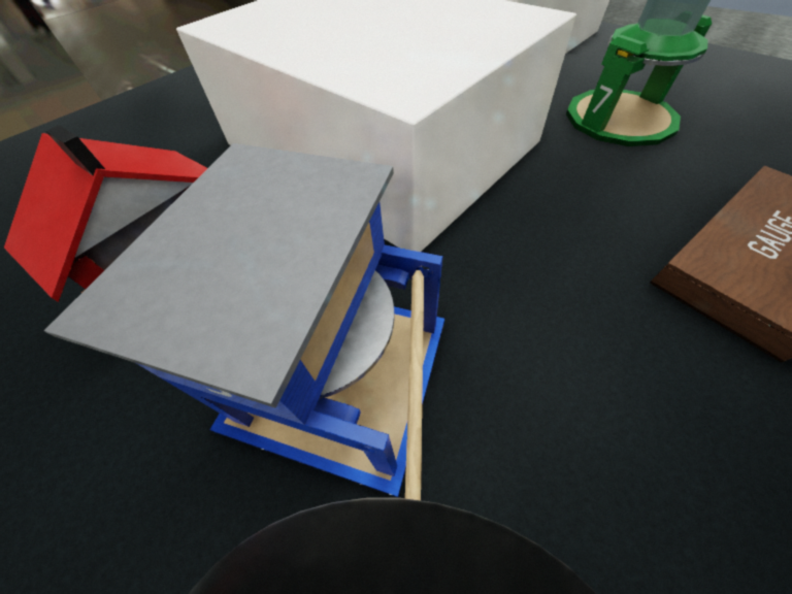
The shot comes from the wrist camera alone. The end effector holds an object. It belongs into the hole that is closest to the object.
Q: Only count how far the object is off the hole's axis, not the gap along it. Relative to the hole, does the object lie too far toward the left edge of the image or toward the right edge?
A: It lies too far toward the left edge.
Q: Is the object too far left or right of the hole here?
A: left
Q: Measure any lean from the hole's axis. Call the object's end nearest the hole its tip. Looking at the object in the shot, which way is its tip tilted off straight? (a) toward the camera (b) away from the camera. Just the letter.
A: a
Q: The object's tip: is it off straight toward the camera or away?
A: Toward, by 4°.
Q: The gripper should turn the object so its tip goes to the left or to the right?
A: So the tip goes to the right.
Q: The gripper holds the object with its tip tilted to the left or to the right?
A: The tip is tilted to the left.
